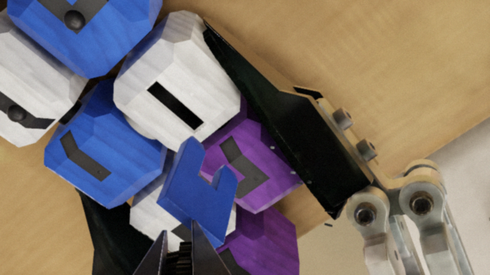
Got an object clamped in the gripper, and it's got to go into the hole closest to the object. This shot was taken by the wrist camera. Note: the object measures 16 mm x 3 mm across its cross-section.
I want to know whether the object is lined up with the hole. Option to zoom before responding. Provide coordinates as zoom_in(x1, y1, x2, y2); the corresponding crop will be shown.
zoom_in(110, 65, 320, 275)
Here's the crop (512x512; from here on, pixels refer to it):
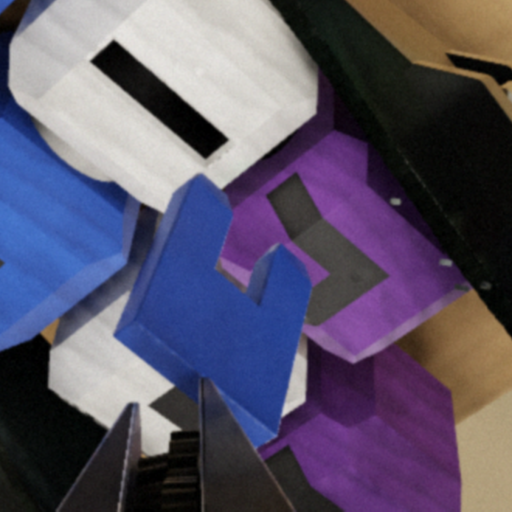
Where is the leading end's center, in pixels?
[250, 221]
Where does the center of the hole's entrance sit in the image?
[160, 103]
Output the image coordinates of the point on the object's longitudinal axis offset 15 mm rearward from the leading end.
[215, 327]
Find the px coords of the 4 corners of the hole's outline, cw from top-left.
[88, 63], [113, 41], [229, 141], [204, 162]
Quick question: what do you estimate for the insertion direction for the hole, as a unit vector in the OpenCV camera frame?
[0.00, -0.56, 0.83]
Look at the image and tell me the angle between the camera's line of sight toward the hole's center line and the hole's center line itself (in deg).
32
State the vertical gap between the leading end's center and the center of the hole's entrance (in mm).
17.7
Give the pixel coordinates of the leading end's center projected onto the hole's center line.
[137, 199]
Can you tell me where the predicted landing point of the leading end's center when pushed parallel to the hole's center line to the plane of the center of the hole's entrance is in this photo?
[259, 123]
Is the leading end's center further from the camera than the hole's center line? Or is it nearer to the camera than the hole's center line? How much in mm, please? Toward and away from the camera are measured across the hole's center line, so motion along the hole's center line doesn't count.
0.4 mm further
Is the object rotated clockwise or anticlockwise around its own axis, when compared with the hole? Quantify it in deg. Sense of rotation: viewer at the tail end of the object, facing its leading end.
1° anticlockwise
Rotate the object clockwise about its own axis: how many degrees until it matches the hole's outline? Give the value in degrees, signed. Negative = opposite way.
1
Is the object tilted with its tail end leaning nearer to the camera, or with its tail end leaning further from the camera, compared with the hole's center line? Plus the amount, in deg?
3° further
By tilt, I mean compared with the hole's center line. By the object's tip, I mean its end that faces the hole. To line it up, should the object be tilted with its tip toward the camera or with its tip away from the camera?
Tilt it 3° with its tip away from the camera.
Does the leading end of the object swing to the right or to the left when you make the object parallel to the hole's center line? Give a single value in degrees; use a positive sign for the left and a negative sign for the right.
8
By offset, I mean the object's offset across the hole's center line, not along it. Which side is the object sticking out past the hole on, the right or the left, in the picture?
right
